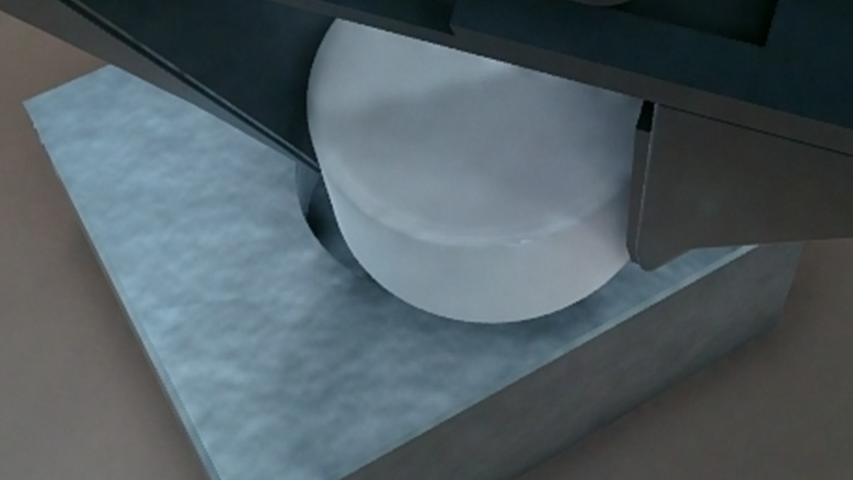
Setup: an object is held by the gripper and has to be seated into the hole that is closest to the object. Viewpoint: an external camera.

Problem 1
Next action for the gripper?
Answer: Swing the object's top 3.0 deg right and 7.7 deg away from the camera, pivoting on its lower end. Shift the object 5 mm left and 8 mm away from the camera. Then push it straight in.
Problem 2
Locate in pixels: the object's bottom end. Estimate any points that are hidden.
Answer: (494, 171)
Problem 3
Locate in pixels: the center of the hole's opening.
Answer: (454, 162)
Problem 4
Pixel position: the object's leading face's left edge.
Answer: (332, 180)
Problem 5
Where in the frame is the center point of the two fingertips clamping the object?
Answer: (486, 167)
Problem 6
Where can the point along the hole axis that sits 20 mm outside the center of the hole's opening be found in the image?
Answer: (449, 58)
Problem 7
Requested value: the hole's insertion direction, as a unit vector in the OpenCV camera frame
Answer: [0.03, 0.62, 0.79]
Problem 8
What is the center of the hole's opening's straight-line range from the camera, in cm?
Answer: 16.4 cm
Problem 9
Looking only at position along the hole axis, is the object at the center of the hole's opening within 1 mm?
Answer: no
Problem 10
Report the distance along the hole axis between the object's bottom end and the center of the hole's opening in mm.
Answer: 9 mm
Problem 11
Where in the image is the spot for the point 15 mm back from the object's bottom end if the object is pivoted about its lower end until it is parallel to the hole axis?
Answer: (493, 89)
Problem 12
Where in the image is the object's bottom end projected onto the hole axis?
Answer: (452, 120)
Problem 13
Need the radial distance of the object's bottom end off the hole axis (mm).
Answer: 9 mm
